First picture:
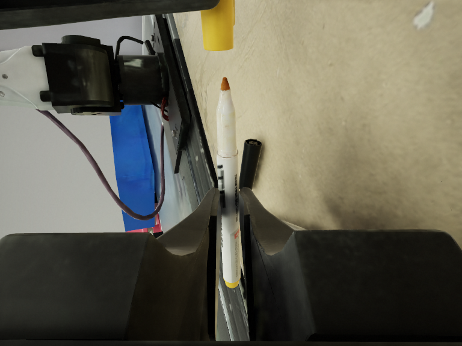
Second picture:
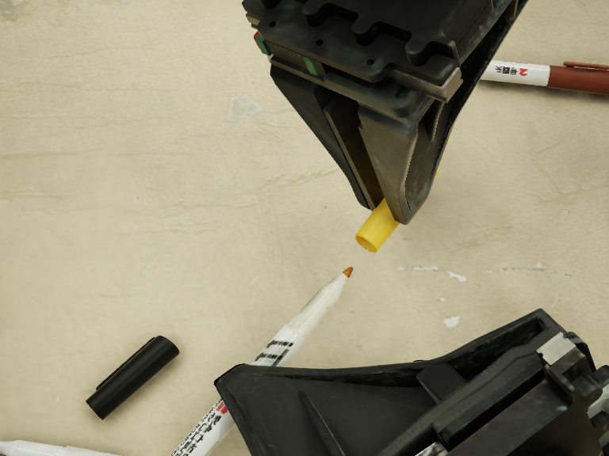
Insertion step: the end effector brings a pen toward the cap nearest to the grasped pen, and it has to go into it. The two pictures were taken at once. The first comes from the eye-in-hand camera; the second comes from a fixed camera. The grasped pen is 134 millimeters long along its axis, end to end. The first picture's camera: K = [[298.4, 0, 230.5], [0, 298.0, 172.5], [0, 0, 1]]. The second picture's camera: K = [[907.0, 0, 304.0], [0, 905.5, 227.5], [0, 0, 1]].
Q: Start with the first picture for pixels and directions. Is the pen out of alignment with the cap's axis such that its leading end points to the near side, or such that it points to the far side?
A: Near side

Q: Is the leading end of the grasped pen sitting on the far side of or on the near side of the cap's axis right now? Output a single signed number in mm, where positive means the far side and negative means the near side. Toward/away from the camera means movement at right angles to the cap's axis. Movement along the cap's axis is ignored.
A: -0.5

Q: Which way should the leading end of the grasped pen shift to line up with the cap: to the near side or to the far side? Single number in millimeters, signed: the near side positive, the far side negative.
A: -0.5

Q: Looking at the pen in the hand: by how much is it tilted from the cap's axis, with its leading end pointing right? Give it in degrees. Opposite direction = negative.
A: 0
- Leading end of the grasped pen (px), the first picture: (224, 77)
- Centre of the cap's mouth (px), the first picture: (218, 48)
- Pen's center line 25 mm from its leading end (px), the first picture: (226, 134)
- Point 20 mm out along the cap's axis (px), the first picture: (221, 101)
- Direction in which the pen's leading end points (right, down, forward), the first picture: [-0.02, -0.80, -0.60]
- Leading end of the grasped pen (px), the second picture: (352, 267)
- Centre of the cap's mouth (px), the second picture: (365, 243)
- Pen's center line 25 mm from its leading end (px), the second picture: (310, 315)
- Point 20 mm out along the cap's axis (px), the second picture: (335, 283)
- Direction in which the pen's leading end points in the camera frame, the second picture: [0.65, -0.72, 0.25]
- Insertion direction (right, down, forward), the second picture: [0.60, -0.75, 0.28]
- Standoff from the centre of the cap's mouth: 10.3 mm
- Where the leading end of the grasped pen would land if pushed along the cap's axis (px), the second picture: (367, 246)
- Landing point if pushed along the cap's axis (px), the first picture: (223, 48)
